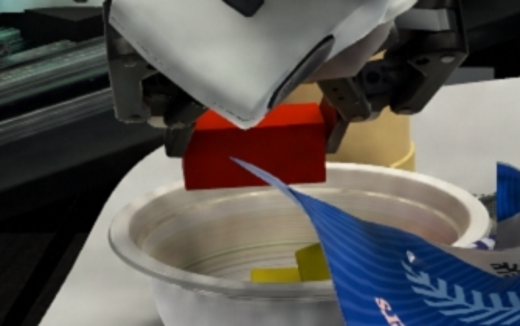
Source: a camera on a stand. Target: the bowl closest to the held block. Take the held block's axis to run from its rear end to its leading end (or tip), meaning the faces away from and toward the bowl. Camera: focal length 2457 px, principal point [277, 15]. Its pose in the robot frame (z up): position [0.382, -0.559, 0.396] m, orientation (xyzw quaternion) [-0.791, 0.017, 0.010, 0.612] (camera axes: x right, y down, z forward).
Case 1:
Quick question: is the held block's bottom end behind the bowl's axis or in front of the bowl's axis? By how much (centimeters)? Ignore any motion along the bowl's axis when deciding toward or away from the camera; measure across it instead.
3.00 cm behind
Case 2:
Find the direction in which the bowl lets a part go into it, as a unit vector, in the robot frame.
[0.00, 0.00, -1.00]
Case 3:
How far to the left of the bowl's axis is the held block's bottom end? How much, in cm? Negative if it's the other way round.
1.84
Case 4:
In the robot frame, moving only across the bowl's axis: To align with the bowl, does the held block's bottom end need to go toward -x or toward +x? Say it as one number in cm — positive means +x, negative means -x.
1.83
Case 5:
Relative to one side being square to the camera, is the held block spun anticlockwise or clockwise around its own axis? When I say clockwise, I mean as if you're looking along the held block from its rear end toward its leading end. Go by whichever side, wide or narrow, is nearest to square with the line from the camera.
Anticlockwise
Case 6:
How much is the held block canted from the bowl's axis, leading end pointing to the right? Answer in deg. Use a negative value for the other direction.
0
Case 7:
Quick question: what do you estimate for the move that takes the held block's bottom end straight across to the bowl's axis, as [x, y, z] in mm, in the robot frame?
[18.3, -30.1, 0.0]
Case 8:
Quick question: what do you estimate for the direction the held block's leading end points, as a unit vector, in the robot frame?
[-0.01, 0.01, -1.00]
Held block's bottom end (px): [253, 176]
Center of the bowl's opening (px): [299, 221]
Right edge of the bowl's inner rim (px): [469, 214]
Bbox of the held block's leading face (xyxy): [182, 161, 326, 191]
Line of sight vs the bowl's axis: 71 deg
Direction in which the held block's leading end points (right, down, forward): [0.03, 0.97, 0.26]
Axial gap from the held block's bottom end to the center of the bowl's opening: 1.02 cm
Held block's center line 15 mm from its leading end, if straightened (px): [252, 142]
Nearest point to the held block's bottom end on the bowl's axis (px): [298, 197]
